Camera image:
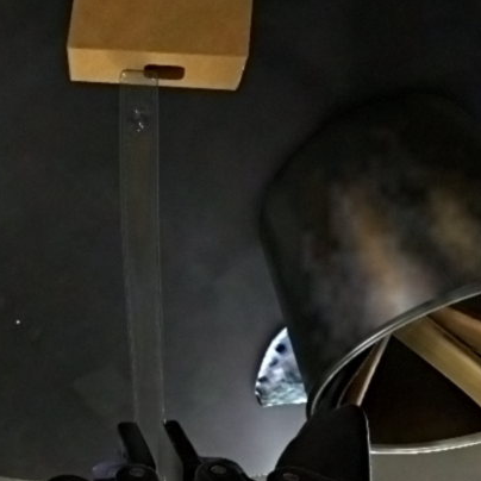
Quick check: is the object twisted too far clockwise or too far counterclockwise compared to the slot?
clockwise

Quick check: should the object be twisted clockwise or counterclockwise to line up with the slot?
counterclockwise

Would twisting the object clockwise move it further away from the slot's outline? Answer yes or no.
Yes

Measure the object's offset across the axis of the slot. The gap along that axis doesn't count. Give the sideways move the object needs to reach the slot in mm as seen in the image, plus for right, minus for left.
+10.2 mm

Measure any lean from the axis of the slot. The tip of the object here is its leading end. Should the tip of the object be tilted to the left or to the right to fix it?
The tip should be tilted to the right.

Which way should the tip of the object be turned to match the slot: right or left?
Right

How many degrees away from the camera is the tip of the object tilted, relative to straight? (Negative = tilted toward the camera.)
-3°

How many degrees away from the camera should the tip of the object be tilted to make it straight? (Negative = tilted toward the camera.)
3°
